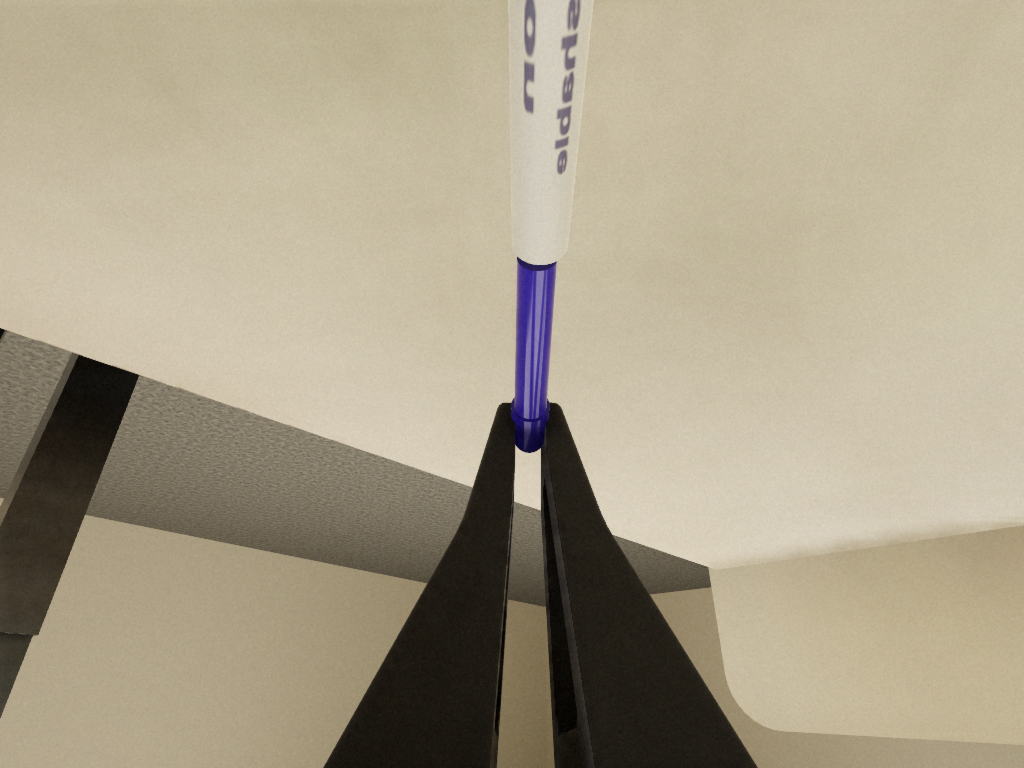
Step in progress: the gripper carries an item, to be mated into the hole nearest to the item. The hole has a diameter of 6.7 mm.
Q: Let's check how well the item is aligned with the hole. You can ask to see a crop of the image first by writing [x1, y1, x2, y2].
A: [420, 180, 670, 430]
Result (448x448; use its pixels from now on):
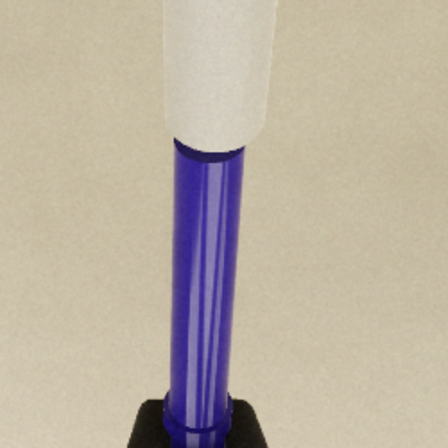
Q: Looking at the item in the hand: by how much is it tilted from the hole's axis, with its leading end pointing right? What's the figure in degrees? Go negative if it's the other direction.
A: 0
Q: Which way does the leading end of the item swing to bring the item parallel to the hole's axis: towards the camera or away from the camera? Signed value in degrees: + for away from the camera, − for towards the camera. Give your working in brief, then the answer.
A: Leading end at (209, 139)
30 mm back along its center line: (199, 368)
If it were straight, that would be at (202, 331)
The difference has a component of 38.8 px towards the camera
At about 7.99 px/mm, that's 38.8 / 7.99 = 4.9 mm
Its back end leans asin(4.9 / 30) = 9° that way, so its leading end points away from the camera
Answer: -9
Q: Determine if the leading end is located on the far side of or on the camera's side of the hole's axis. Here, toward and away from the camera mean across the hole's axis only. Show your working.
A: Leading end at (209, 139), hole at (214, 114)
Gap along the axis ≈ 2.3 mm
Pushed straight in, it lands at (210, 120)
Its miss has a component of 6.2 px towards the camera
Scale that way ≈ 9.14 px/mm
Offset = 6.2 / 9.14 = 0.7 mm
Answer: camera's side
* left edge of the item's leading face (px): (173, 138)
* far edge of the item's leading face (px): (210, 117)
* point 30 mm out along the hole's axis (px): (205, 314)
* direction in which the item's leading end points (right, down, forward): [0.00, -0.63, -0.77]
